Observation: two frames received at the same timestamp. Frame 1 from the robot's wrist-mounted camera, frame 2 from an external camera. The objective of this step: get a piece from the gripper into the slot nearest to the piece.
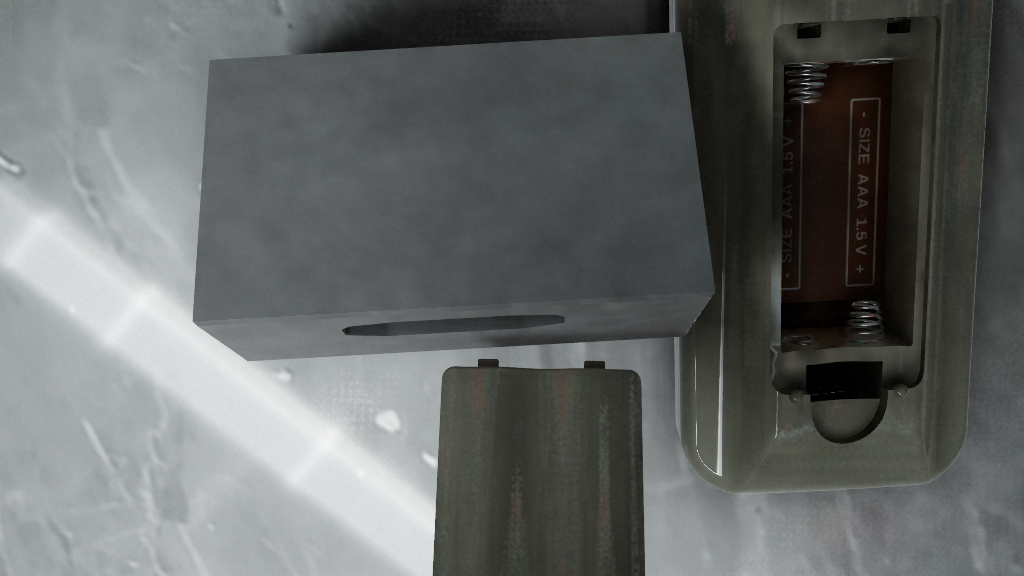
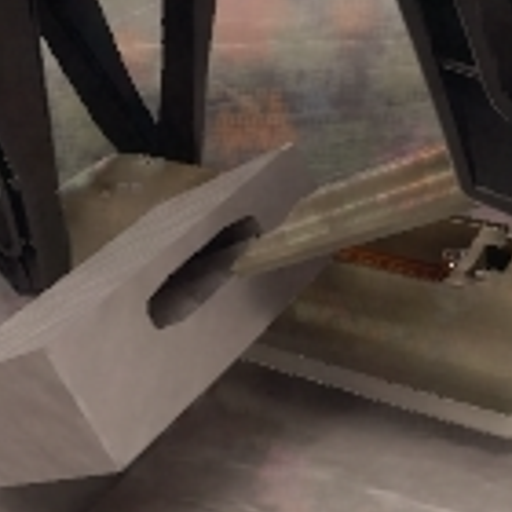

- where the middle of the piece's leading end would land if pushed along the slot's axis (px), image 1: x=539, y=323
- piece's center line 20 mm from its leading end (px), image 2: x=374, y=200
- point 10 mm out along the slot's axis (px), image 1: x=456, y=405
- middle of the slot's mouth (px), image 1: x=454, y=325

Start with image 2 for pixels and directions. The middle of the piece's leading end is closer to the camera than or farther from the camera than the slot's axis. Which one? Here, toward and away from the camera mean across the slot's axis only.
farther

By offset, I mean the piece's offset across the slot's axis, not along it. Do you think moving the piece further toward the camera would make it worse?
No

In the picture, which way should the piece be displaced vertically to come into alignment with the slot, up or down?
Down

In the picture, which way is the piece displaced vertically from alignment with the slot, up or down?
Up
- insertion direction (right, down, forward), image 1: [-0.05, -0.95, 0.31]
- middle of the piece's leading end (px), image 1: x=541, y=358
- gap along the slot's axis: 5 mm
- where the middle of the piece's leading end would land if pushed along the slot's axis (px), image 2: x=252, y=242

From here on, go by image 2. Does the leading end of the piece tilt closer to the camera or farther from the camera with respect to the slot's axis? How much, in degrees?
4° farther

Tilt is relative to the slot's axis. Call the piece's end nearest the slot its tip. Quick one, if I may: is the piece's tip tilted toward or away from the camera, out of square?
Away
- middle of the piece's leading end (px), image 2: x=274, y=234
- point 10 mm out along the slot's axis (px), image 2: x=257, y=251
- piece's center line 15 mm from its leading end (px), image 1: x=539, y=482
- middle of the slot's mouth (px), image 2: x=208, y=269

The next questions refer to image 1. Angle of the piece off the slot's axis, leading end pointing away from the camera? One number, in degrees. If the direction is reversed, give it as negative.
-1
